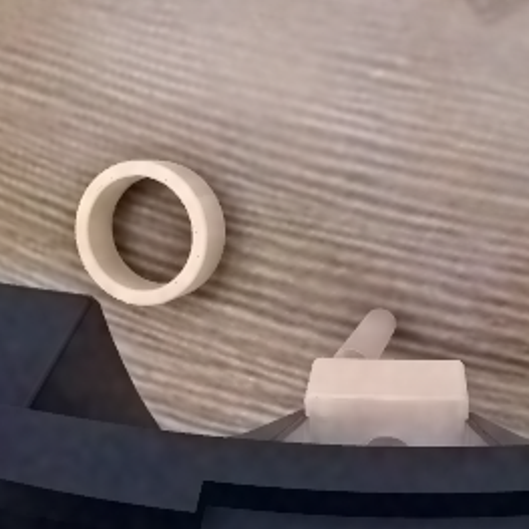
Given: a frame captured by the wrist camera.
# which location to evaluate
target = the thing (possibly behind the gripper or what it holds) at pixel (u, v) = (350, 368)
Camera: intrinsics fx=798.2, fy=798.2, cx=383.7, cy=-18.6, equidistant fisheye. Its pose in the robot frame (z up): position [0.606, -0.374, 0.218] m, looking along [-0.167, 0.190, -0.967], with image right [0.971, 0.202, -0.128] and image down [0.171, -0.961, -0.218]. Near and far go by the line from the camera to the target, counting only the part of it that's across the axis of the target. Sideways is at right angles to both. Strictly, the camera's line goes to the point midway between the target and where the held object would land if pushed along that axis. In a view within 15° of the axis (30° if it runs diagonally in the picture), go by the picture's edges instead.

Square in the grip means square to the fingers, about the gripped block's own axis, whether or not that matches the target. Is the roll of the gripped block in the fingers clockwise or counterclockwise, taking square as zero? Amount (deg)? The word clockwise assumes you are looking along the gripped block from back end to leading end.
0°
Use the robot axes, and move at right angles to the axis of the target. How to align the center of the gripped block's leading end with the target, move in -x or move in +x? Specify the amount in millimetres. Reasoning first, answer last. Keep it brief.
Move right ≈ -11.9 mm, along [0.97, -0.25, 0.00]
Move away from the camera ≈ -4.1 mm, along [-0.25, -0.97, 0.00]
x: -11.9 × 0.97 + -4.1 × -0.25 = -10.5 mm
=> -x, 10.5 mm
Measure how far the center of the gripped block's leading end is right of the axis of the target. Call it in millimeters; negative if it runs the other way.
11.9
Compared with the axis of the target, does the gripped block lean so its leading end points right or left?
left
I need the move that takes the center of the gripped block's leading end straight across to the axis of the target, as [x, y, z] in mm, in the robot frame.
[-10.6, 6.9, 0.0]
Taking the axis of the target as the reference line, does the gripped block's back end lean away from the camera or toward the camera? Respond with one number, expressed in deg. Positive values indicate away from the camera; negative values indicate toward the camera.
10
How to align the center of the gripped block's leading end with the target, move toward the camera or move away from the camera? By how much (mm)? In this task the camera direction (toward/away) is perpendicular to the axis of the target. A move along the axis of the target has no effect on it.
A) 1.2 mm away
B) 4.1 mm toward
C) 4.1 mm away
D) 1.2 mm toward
B
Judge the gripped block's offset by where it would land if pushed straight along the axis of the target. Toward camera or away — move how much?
4.1 mm toward the camera.
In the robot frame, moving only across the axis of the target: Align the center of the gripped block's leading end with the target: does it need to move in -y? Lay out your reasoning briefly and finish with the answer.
Move right ≈ -11.9 mm, along [0.97, -0.25, 0.00]
Move away from the camera ≈ -4.1 mm, along [-0.25, -0.97, 0.00]
y: -11.9 × -0.25 + -4.1 × -0.97 = 7.0 mm
=> no
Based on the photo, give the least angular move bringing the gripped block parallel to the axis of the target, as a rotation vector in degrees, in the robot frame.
[-13, -8, 0]
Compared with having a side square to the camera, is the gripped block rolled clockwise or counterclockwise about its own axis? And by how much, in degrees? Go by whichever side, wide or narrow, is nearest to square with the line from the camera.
counterclockwise, 2°
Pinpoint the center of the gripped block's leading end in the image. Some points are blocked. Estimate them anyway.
(387, 417)
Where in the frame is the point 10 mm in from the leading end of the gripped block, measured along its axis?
(386, 444)
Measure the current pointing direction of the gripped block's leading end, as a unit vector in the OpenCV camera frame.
[0.03, -0.02, 1.00]
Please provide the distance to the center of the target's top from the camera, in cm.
17.7 cm
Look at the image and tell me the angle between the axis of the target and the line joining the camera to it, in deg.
18°
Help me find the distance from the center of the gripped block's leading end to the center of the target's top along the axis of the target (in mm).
6.9 mm
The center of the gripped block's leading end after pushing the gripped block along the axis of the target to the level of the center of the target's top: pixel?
(391, 408)
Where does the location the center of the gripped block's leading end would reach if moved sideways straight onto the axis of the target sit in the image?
(344, 376)
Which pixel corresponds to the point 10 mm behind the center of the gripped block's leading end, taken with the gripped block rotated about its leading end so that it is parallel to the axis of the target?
(381, 433)
